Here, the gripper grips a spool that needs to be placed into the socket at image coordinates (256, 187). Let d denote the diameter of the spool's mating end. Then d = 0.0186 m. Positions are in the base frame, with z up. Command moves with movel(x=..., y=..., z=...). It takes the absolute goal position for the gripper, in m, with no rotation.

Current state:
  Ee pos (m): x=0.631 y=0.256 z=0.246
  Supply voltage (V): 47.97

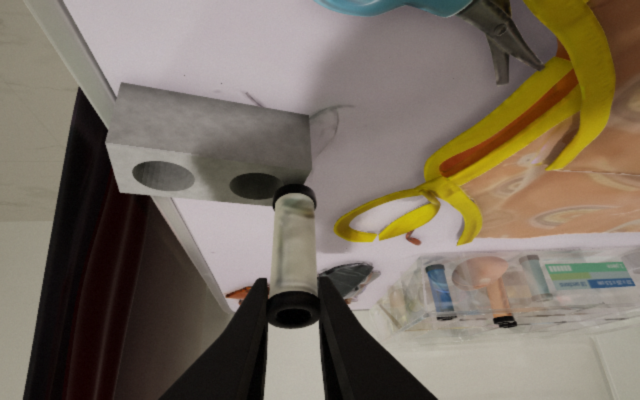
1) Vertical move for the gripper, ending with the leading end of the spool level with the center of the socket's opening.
movel(x=0.631, y=0.256, z=0.242)
